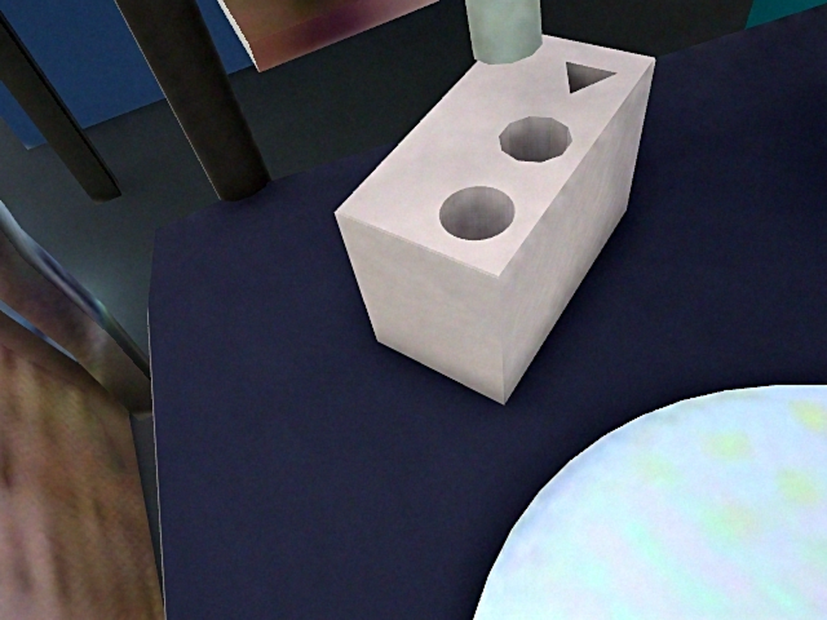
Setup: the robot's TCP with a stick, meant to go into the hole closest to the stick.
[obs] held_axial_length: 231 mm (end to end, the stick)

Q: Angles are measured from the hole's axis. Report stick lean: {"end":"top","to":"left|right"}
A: {"end":"top","to":"left"}
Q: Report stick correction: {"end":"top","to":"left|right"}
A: {"end":"top","to":"right"}
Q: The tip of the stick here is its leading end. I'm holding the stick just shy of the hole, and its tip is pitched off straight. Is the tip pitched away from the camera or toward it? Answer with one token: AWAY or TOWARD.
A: TOWARD
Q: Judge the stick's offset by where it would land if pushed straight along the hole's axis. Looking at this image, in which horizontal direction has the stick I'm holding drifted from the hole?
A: To the left.
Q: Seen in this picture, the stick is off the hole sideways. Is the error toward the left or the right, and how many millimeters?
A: Toward the left, 5.5 mm
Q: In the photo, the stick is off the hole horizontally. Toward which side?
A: The left side
